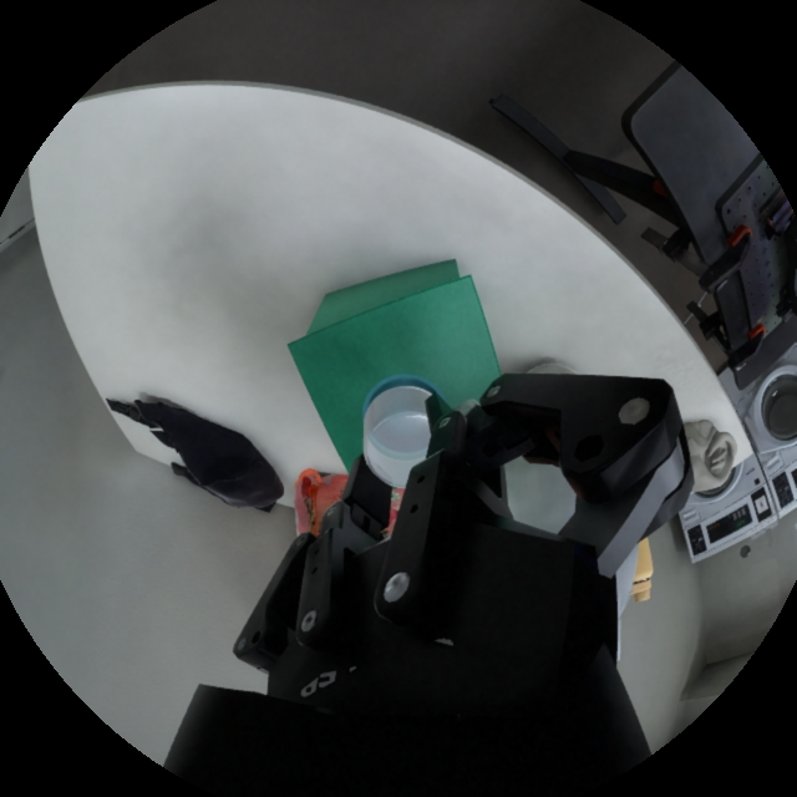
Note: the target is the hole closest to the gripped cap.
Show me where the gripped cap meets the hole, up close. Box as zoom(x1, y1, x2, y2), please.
zoom(340, 340, 480, 480)
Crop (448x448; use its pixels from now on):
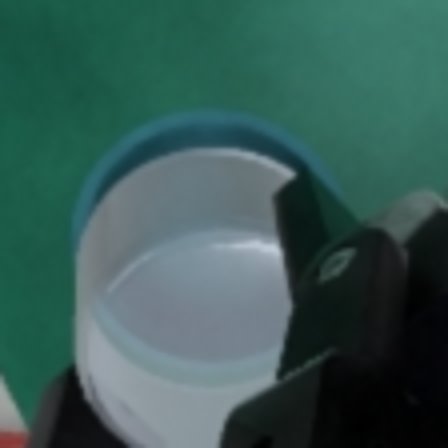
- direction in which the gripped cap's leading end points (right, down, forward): [-0.04, -0.38, 0.93]
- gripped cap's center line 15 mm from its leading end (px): (218, 322)
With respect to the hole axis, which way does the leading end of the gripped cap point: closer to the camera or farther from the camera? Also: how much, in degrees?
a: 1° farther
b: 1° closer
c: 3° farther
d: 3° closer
d
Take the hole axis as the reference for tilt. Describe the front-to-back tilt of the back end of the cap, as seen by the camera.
Leaning away from the camera
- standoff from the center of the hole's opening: 16.6 mm
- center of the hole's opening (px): (211, 248)
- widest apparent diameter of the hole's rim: 254 px
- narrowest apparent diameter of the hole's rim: 237 px
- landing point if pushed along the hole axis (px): (212, 238)
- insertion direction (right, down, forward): [0.03, -0.33, 0.94]
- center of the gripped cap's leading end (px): (212, 277)
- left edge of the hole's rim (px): (81, 247)
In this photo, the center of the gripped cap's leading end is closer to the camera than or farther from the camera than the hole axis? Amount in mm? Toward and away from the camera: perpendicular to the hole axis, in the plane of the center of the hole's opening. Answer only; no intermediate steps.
2.0 mm closer
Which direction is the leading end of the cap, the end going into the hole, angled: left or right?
left
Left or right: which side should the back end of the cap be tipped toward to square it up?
Left
